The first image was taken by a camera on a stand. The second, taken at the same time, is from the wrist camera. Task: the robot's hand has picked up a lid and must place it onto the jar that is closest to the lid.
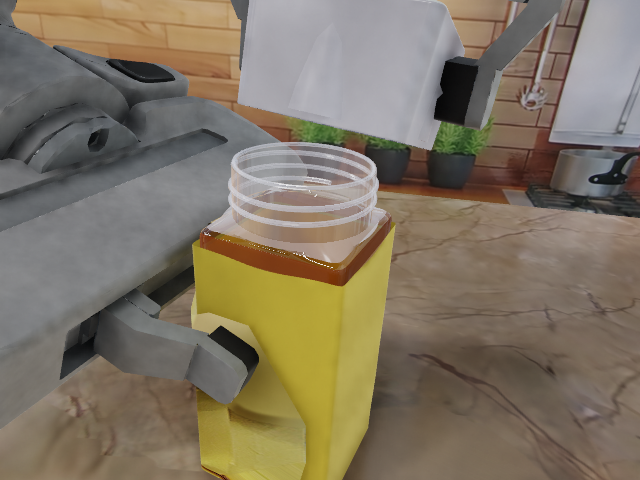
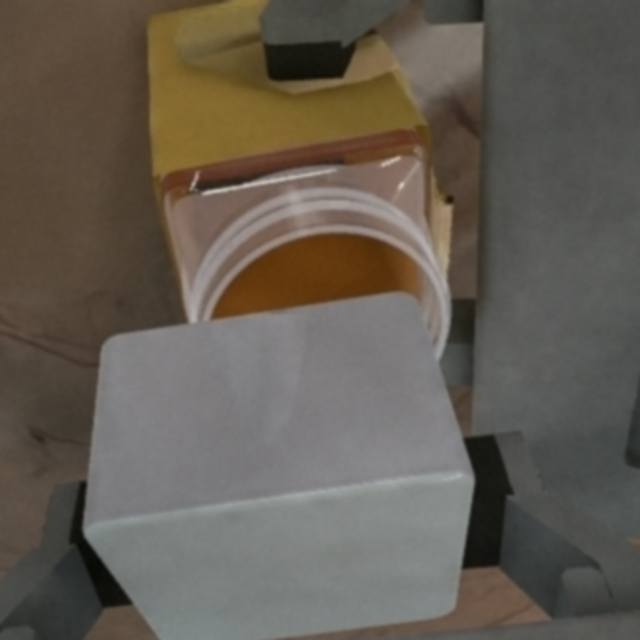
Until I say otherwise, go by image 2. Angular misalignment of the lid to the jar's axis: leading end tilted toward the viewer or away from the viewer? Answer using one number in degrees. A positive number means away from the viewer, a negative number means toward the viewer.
-16.0

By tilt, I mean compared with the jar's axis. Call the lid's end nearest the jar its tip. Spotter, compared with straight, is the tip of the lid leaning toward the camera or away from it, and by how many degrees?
Toward the camera, 16.0°

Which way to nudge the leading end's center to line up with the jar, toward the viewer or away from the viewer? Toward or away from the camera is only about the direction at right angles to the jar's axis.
Toward

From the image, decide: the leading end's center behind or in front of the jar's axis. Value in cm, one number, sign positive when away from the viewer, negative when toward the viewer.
0.2

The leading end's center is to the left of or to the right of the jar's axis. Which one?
Left

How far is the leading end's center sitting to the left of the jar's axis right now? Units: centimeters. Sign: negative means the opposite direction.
1.2

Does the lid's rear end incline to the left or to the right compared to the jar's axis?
Left

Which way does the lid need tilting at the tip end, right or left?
Left

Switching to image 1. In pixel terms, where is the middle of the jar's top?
(304, 161)

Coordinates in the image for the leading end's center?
(342, 128)

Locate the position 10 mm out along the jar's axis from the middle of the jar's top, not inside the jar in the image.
(306, 131)

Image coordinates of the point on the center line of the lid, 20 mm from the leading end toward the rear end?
(357, 64)

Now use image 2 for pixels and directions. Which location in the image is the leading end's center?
(275, 404)

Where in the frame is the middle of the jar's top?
(325, 343)

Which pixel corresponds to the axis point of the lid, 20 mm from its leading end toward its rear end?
(286, 501)

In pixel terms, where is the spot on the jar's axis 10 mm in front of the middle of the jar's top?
(334, 375)

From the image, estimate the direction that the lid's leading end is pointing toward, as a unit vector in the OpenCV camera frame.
[-0.09, -0.86, 0.50]

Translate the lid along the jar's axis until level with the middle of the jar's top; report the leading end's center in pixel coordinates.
(268, 365)

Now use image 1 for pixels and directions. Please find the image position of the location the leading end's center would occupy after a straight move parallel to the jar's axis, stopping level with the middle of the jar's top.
(339, 165)
